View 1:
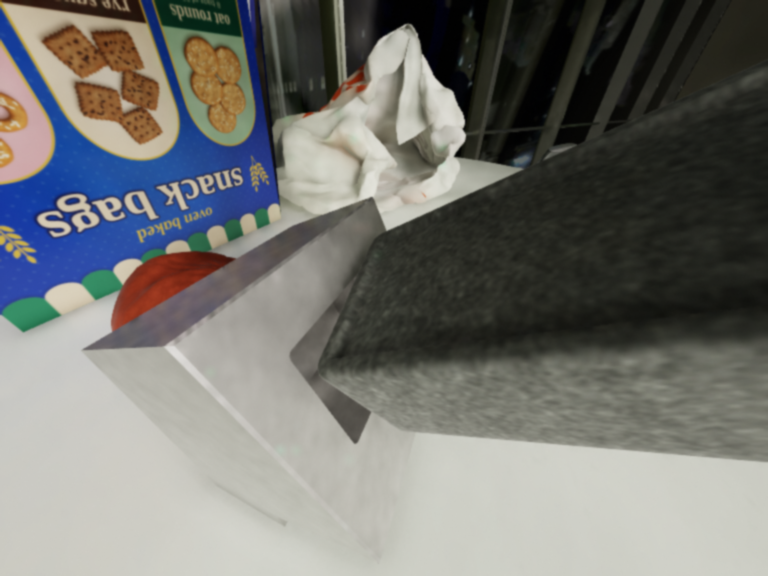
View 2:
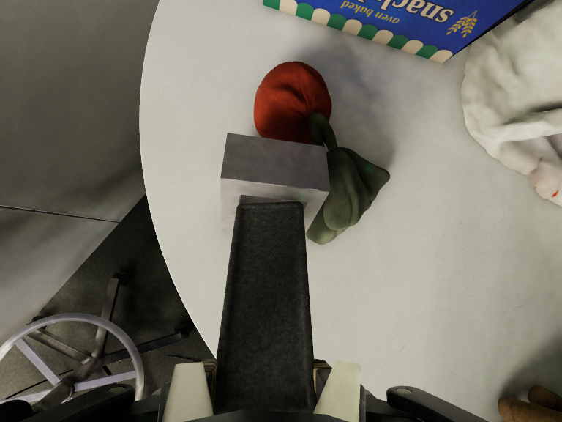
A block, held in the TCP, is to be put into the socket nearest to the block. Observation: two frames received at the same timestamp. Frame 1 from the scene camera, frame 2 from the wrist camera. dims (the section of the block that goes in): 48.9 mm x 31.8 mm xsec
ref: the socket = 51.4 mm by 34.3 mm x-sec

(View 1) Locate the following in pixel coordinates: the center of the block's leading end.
(381, 324)
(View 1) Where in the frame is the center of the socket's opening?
(368, 333)
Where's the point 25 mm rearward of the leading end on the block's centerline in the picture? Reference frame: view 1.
(463, 308)
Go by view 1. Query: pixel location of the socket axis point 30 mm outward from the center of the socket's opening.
(467, 328)
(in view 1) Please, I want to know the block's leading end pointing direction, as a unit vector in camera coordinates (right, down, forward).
[-0.79, 0.23, 0.56]
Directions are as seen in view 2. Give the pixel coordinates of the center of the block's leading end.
(271, 214)
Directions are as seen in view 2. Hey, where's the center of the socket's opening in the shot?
(271, 210)
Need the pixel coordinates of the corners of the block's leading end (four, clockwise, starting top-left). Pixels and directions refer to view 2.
(238, 202), (301, 200), (301, 225), (245, 227)
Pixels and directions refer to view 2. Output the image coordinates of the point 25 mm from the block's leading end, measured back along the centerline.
(271, 242)
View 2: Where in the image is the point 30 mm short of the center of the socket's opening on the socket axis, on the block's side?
(270, 245)
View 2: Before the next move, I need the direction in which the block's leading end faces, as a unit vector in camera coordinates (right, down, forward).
[0.00, -0.77, 0.63]
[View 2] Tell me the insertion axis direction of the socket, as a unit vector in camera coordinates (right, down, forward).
[0.01, -0.85, 0.52]
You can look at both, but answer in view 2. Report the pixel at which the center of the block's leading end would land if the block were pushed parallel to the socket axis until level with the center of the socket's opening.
(271, 208)
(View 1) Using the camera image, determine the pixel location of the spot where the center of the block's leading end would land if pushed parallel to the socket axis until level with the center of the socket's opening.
(364, 325)
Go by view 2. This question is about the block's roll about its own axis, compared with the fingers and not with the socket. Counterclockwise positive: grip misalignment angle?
+6°
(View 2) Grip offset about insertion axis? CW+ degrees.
-6°
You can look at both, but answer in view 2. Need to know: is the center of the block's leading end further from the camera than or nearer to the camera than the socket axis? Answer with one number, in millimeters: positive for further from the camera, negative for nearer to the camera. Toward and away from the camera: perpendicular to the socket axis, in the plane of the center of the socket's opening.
-3.3
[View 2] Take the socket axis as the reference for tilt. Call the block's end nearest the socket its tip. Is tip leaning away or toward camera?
away
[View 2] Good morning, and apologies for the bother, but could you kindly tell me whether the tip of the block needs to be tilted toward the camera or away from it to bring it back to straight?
Toward
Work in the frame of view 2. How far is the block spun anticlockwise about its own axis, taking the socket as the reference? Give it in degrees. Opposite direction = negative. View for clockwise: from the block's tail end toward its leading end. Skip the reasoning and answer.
14
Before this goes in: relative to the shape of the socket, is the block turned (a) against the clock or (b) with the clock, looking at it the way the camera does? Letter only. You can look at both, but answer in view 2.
a
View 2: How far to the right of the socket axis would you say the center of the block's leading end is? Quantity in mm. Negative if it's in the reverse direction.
0.5
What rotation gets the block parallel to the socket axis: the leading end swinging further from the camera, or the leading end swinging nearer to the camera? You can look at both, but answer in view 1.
nearer
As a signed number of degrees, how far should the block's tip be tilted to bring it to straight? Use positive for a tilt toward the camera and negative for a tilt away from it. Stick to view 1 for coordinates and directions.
+6°
